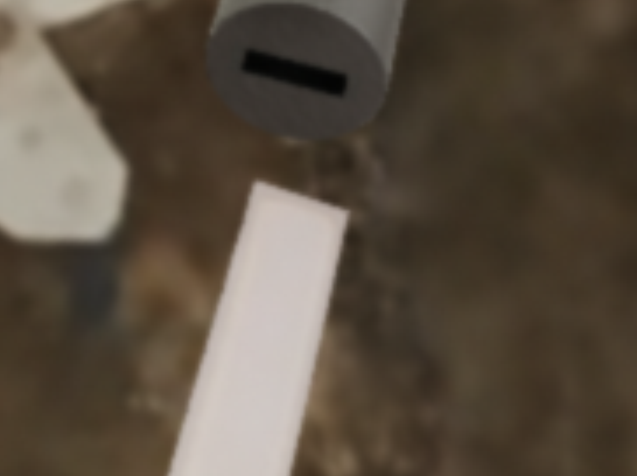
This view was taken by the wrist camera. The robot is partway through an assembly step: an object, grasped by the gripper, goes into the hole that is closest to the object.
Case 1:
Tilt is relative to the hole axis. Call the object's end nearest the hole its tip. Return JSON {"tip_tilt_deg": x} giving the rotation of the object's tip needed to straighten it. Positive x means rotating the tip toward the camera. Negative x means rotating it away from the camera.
{"tip_tilt_deg": 4}
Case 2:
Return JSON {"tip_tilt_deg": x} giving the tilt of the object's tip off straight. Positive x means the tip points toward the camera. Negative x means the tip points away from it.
{"tip_tilt_deg": -4}
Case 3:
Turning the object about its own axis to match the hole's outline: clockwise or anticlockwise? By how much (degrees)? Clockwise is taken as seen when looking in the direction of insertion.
4 degrees anticlockwise
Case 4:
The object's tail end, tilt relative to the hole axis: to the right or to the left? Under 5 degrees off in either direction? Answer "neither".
neither
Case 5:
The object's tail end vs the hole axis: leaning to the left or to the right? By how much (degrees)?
1 degree left
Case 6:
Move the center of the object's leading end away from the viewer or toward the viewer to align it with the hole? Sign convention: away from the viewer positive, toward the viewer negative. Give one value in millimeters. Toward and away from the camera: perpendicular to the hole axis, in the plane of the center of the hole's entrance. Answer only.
-1.6
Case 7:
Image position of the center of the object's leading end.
(299, 201)
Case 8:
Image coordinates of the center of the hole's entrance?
(294, 73)
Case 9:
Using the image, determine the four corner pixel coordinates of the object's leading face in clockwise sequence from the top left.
(255, 180), (348, 211), (344, 223), (251, 191)
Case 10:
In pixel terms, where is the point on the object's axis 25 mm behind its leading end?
(272, 309)
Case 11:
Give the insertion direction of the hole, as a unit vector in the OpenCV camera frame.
[0.27, -0.55, 0.79]
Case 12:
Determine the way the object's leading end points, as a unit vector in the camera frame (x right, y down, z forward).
[0.28, -0.50, 0.82]
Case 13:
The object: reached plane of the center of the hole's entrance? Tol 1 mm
No
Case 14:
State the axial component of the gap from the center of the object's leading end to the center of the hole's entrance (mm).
28.3
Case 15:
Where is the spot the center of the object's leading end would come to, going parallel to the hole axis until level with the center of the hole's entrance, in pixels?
(326, 88)
